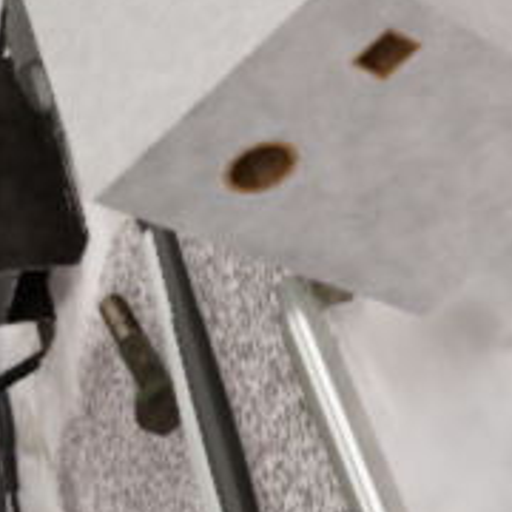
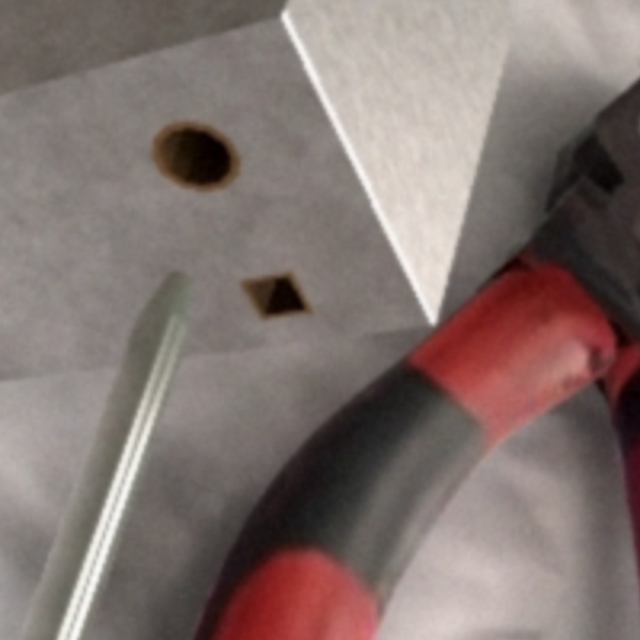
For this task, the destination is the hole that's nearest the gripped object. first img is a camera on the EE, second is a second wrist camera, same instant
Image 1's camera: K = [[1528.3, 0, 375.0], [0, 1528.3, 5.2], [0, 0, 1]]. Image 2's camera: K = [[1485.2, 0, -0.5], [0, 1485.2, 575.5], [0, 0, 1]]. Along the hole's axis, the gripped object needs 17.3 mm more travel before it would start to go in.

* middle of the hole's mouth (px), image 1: (261, 167)
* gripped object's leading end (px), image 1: (286, 285)
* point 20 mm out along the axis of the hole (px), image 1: (322, 312)
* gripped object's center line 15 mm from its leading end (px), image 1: (337, 408)
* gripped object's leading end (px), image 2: (179, 280)
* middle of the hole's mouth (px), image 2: (195, 157)
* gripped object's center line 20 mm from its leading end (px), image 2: (116, 456)
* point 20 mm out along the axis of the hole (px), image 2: (135, 311)
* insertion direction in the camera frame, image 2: [0.33, -0.83, 0.46]
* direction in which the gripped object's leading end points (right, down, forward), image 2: [0.31, -0.83, 0.46]
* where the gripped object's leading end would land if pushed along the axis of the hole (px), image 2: (229, 146)
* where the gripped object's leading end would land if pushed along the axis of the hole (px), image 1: (235, 160)
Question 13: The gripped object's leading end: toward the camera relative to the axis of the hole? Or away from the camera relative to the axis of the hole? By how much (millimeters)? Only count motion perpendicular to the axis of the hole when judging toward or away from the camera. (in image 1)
3.1 mm toward
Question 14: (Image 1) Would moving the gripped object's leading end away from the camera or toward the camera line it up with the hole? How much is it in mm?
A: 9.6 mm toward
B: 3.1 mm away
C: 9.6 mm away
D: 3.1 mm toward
B
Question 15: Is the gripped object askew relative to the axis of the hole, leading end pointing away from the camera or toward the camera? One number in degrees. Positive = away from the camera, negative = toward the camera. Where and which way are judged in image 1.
1
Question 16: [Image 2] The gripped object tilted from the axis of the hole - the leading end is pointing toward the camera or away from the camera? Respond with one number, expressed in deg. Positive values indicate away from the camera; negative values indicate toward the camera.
0
